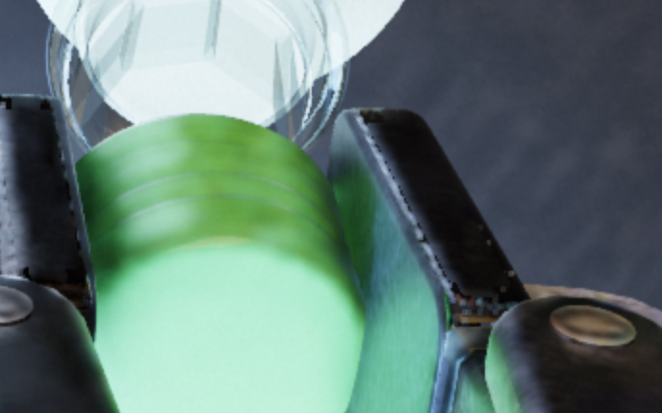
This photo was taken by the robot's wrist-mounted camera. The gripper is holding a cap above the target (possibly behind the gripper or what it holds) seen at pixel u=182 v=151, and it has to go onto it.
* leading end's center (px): [187, 232]
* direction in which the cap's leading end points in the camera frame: [0.02, -0.55, 0.83]
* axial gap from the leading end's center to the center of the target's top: 3 mm
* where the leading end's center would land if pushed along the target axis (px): [189, 215]
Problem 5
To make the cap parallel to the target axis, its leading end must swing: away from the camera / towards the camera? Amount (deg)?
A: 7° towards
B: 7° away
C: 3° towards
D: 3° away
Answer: B
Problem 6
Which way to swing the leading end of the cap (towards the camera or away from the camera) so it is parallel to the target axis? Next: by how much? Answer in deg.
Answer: 7° away
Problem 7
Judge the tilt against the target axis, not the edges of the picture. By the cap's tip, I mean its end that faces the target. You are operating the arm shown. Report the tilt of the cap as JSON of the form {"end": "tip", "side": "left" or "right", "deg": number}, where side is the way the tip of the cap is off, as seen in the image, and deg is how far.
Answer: {"end": "tip", "side": "left", "deg": 10}
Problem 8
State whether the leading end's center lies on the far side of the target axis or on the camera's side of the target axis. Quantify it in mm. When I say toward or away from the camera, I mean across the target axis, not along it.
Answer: 6 mm to the far side
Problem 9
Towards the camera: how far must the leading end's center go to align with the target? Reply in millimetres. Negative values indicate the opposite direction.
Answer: 6
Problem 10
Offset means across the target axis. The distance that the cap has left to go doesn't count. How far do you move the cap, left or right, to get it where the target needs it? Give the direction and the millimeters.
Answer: 1 mm left
